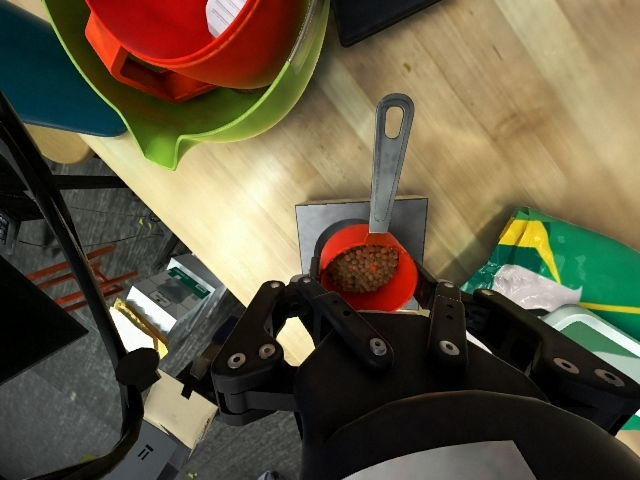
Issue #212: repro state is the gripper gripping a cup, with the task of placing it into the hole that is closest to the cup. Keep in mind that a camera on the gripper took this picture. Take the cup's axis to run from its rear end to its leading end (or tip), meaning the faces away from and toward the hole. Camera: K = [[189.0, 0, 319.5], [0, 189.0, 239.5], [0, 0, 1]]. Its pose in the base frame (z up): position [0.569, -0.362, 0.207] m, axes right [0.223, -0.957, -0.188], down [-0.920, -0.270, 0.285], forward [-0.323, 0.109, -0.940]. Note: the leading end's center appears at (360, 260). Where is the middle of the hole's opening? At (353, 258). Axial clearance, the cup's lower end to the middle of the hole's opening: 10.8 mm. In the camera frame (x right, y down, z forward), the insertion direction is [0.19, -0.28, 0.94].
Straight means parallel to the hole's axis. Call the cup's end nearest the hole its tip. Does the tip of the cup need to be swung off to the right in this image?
Yes.
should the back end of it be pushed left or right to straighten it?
left
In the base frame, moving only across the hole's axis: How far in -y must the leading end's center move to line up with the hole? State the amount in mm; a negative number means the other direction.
-5.2
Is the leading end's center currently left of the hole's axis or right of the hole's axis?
right
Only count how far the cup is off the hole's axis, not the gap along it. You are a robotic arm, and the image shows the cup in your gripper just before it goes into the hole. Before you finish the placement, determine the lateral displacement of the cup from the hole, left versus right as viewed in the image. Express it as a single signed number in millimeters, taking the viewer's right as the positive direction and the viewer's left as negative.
+6.1 mm
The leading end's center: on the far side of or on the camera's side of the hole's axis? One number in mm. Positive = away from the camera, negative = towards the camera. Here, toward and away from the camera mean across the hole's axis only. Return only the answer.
-2.5
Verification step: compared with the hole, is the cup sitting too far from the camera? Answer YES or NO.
NO
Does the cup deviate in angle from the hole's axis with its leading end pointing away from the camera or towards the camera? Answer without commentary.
towards
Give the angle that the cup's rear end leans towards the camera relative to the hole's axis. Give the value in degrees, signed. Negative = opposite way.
-10.1
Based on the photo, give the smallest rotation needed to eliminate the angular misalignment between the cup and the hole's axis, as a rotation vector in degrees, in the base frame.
[-11, 7, 0]
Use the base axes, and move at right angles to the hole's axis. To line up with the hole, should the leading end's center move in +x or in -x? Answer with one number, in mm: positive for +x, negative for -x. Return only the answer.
-4.1
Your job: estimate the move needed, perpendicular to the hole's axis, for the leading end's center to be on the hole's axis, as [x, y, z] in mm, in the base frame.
[-4.1, 5.2, 0.0]
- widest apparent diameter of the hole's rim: 83 px
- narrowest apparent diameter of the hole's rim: 75 px
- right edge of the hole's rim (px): (396, 259)
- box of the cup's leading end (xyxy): [320, 224, 400, 291]
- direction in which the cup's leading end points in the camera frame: [0.02, -0.45, 0.90]
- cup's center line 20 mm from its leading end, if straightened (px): (360, 270)
